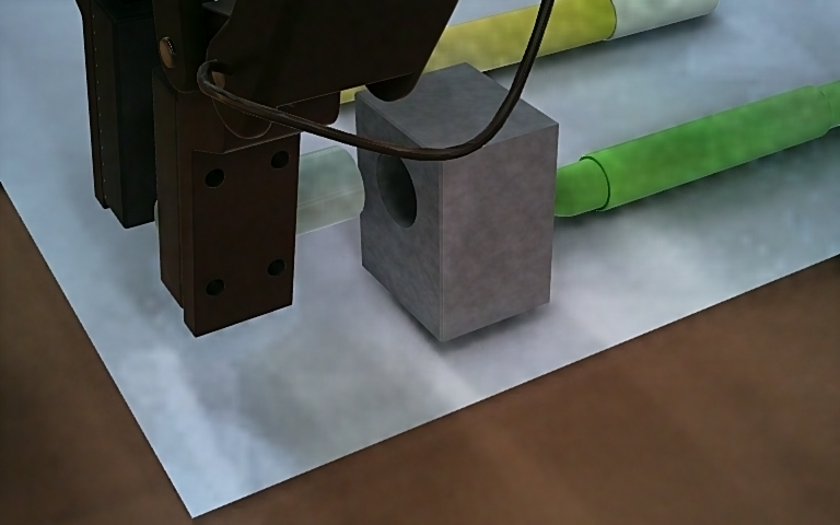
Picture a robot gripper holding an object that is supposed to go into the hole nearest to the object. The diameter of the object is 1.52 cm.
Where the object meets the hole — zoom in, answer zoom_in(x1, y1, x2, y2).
zoom_in(220, 50, 440, 270)
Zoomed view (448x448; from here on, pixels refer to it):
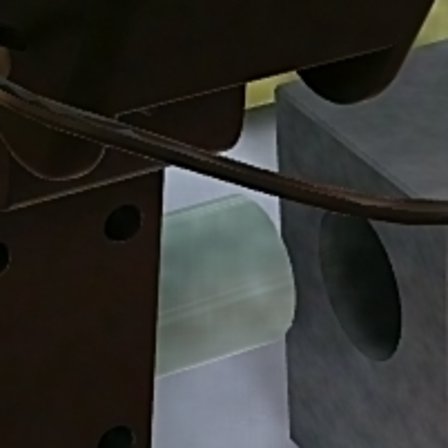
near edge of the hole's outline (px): [394, 272]
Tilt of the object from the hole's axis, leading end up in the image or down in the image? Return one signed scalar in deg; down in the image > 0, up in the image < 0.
0
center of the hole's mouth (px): [359, 282]
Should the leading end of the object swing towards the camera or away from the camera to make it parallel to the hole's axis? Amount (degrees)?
towards, 4°
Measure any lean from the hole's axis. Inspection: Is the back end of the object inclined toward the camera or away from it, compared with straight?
The back end is inclined 4° toward the camera.
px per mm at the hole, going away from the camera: 4.2
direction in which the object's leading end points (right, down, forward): [0.83, -0.29, 0.48]
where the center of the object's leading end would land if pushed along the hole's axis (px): [345, 240]
